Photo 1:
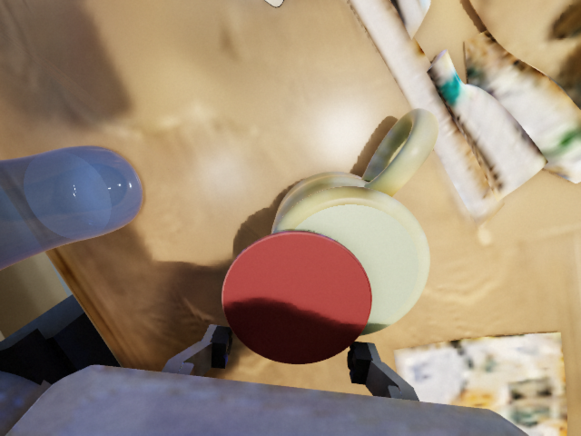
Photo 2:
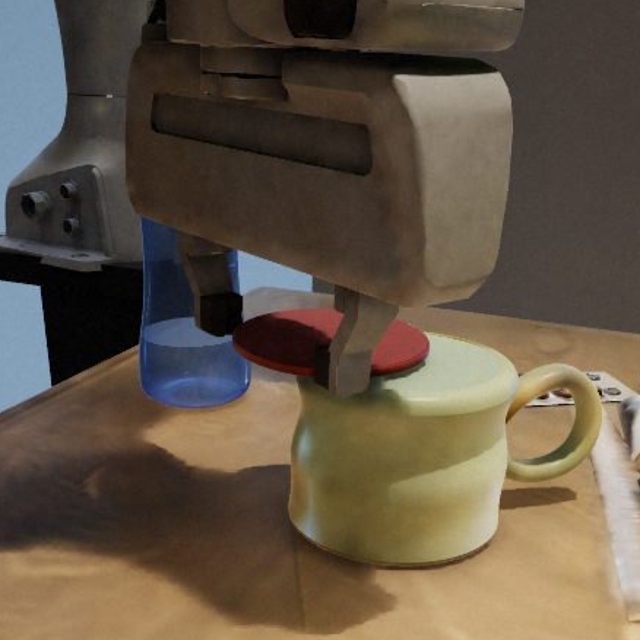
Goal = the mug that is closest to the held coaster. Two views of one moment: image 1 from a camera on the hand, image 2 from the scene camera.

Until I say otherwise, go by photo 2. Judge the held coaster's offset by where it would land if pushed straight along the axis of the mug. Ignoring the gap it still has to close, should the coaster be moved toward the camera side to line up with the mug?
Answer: Yes

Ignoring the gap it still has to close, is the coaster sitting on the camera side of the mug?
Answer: No

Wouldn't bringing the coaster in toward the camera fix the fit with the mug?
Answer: Yes

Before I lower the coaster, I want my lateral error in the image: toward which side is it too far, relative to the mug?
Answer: The left.

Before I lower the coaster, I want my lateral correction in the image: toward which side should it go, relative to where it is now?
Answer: The right.
